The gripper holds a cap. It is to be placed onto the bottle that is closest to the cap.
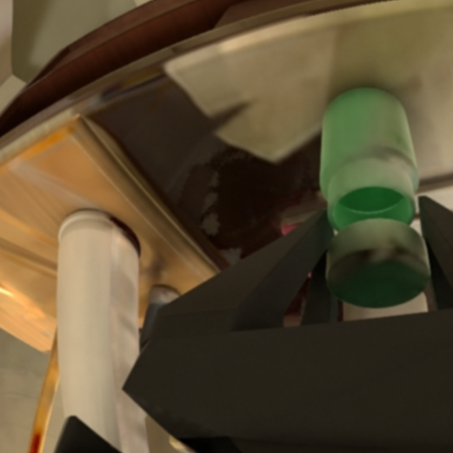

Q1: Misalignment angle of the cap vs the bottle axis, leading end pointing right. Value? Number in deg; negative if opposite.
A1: 1
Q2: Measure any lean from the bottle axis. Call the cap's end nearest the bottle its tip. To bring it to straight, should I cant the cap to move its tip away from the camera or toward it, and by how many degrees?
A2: Tip toward the camera, 3°
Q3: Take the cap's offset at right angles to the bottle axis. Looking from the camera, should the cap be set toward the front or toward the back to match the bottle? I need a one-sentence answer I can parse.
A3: It should be set toward the front.
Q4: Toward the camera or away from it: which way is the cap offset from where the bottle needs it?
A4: Away
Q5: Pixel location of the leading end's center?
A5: [376, 252]
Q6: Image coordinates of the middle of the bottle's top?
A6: [372, 215]
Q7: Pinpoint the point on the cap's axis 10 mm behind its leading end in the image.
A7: [378, 279]
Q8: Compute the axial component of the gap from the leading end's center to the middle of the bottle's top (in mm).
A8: 3.4 mm
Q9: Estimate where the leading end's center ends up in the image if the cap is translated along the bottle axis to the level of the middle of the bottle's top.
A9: [376, 243]
